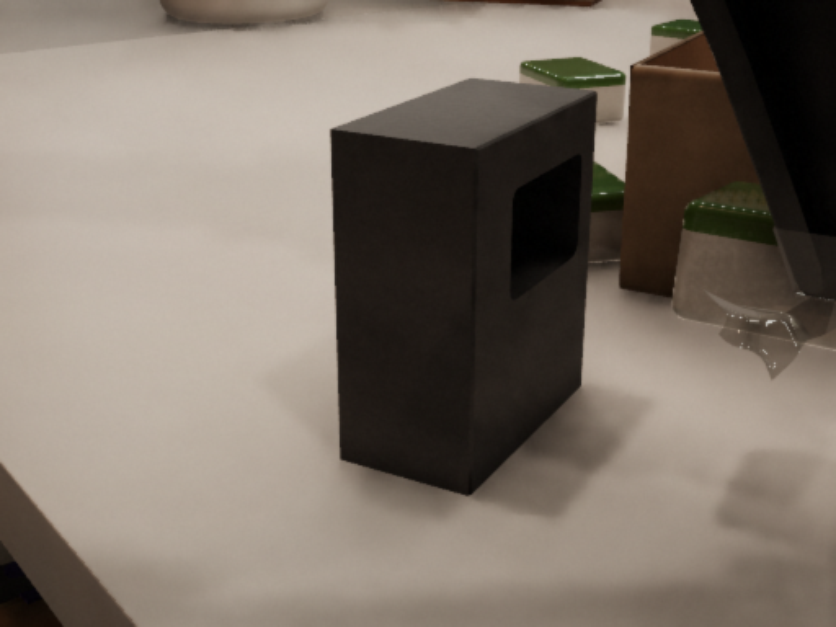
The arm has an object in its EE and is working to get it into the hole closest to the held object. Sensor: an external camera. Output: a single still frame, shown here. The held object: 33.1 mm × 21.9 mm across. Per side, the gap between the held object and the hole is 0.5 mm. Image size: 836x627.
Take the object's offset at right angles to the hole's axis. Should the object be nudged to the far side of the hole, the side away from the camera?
Yes

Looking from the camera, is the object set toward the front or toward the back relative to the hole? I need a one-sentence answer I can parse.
It is set toward the front.

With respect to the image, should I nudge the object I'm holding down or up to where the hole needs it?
down

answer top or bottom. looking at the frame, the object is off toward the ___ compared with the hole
top

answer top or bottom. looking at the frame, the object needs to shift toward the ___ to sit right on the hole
bottom
